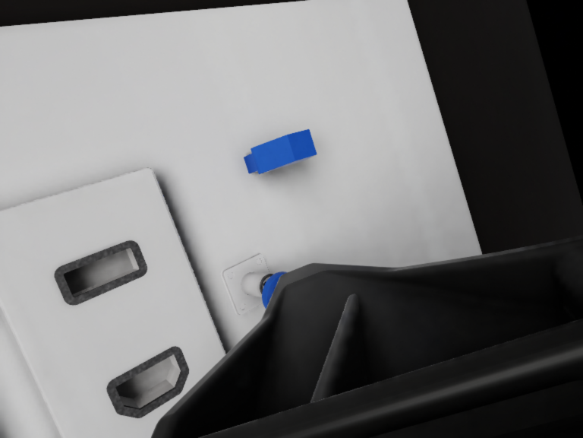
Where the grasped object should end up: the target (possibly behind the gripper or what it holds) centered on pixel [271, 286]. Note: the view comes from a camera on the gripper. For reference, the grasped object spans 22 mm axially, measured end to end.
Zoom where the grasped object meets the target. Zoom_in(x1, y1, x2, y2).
zoom_in(230, 250, 330, 350)
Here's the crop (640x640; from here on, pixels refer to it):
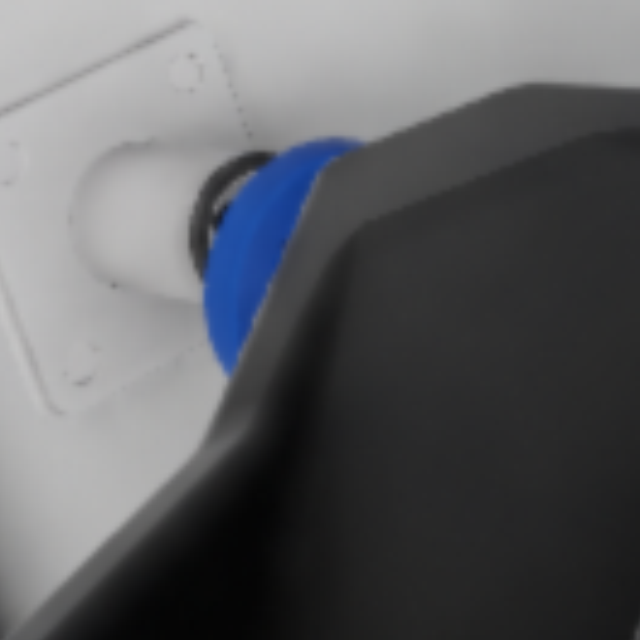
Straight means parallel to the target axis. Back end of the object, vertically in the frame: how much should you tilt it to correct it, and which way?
6°, up
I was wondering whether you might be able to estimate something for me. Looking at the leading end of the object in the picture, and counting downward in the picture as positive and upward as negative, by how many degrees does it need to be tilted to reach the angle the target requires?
+6°
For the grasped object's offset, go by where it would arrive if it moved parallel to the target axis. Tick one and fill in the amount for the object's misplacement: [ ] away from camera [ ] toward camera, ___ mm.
Away from camera, 1 mm
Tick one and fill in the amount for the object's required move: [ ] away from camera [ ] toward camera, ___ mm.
Toward camera, 1 mm
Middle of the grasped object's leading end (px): [321, 276]
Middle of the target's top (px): [263, 232]
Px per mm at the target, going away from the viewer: 16.4
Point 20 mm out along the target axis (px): [474, 260]
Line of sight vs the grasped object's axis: 34°
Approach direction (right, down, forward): [-0.53, 0.08, 0.84]
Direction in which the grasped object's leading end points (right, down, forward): [-0.55, -0.04, 0.83]
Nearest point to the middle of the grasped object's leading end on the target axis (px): [303, 237]
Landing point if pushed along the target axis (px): [281, 270]
